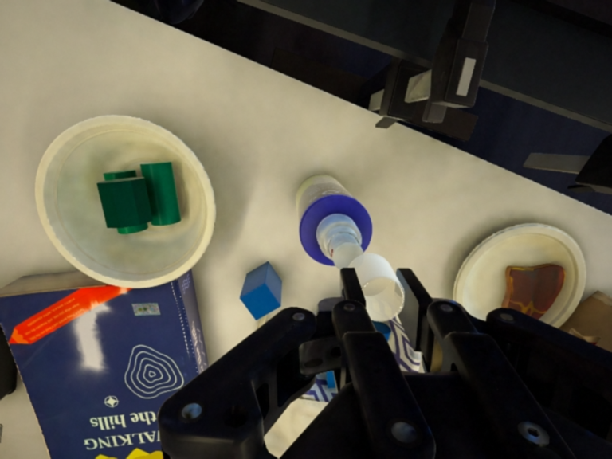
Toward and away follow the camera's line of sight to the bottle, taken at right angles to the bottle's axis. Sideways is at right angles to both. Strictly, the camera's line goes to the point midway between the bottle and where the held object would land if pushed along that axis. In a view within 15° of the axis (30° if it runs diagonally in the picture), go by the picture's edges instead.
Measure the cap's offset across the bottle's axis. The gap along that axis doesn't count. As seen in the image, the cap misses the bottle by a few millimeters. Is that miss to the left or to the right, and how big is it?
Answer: To the right, 5 mm
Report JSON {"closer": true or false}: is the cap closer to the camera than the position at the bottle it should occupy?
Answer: {"closer": false}
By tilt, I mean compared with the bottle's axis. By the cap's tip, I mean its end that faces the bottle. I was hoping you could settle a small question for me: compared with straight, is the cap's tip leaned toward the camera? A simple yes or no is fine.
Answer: No
